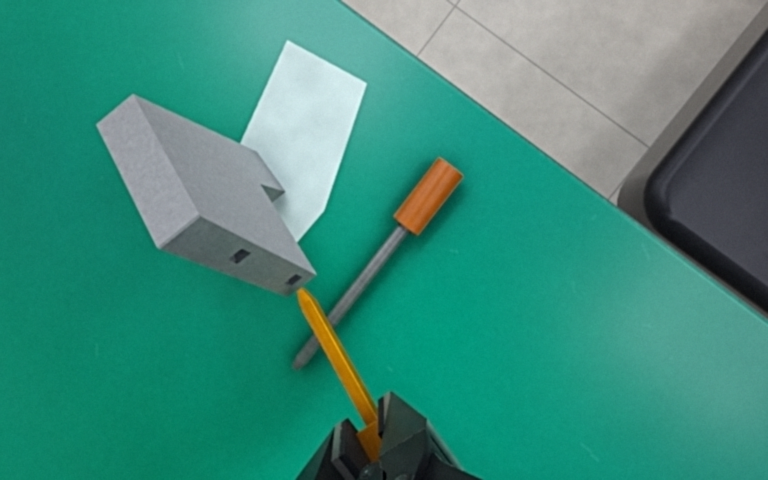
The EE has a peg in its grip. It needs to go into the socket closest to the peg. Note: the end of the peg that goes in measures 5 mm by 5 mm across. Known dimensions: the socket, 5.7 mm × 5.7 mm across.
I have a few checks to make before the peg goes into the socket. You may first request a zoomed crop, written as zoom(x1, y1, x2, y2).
zoom(240, 250, 350, 360)
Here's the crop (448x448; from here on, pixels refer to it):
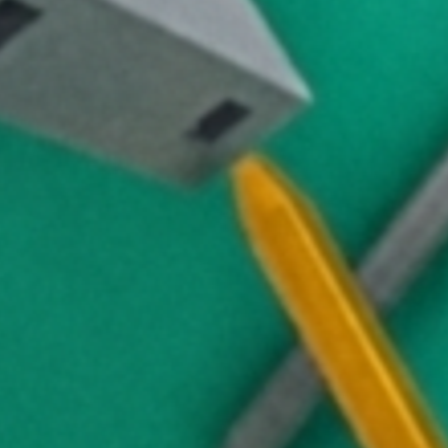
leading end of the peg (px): (246, 160)
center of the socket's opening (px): (217, 123)
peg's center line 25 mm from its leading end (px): (380, 400)
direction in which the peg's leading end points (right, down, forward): [-0.51, -0.80, 0.31]
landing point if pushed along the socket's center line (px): (221, 119)
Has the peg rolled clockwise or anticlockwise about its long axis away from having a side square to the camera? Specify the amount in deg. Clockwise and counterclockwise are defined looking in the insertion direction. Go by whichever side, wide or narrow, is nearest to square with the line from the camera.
Hard to tell from this view: somewhere between 1° anticlockwise and 36° anticlockwise. I'd look again from closer, or from another side.
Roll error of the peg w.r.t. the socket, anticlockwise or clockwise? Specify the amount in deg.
Can't tell exactly from this view: probably between 17° clockwise and 17° anticlockwise. I'd look again from closer, or from another side.
